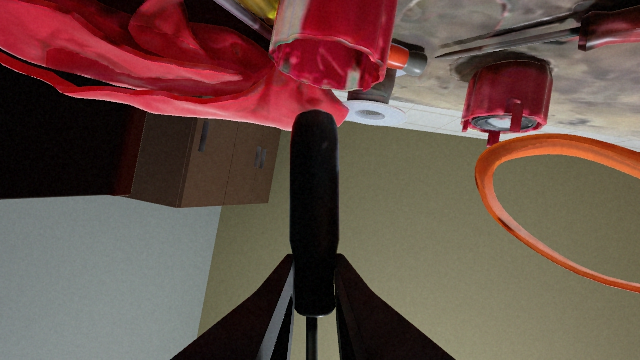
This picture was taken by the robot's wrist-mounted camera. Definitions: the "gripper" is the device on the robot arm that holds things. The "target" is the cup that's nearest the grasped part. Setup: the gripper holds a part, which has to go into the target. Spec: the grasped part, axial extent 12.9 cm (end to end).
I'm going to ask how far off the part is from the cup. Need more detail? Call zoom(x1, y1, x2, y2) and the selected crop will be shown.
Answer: zoom(180, 0, 500, 320)
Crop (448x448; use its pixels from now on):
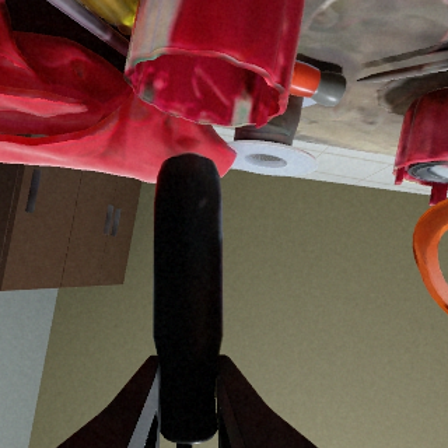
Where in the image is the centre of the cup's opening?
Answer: (205, 95)
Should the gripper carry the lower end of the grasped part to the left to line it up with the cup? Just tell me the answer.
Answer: No
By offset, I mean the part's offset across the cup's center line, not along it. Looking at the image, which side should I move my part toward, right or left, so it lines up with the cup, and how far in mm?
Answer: Right, 1.9 mm
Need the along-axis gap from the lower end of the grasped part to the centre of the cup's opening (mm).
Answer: 20.0
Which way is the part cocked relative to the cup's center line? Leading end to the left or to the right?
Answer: Left
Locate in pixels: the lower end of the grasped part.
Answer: (188, 157)
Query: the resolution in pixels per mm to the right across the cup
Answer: 3.2
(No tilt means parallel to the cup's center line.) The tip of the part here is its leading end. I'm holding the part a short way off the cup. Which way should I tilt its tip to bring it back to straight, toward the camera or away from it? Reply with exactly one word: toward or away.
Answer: toward
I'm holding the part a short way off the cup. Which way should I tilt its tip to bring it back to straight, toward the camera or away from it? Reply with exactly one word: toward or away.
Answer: toward
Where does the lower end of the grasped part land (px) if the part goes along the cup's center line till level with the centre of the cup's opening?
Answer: (200, 94)
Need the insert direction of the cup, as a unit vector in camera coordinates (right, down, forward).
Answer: [0.17, -0.98, 0.03]
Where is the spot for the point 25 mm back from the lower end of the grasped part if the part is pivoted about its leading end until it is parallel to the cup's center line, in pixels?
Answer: (174, 237)
